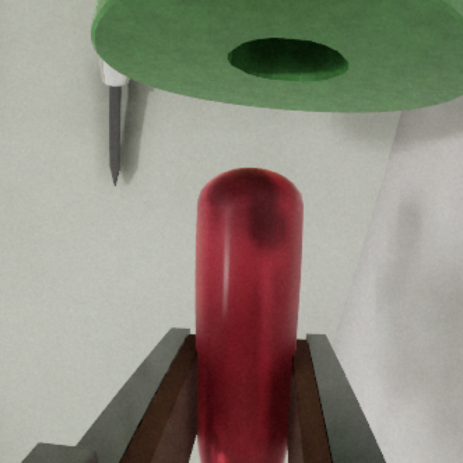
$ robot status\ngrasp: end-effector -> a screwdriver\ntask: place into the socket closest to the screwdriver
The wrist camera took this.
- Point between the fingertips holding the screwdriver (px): [246, 371]
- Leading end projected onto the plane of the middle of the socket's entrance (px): [260, 56]

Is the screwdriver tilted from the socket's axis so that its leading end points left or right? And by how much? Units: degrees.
1.9 degrees left
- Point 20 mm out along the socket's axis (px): [280, 166]
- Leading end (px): [252, 168]

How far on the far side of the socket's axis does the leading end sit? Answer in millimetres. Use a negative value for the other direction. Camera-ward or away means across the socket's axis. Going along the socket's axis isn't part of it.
-2.0
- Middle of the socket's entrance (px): [288, 62]

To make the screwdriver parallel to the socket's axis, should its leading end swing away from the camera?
No

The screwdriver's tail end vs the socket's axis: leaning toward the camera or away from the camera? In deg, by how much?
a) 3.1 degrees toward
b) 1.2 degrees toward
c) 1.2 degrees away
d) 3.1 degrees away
a
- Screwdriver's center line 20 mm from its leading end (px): [247, 285]
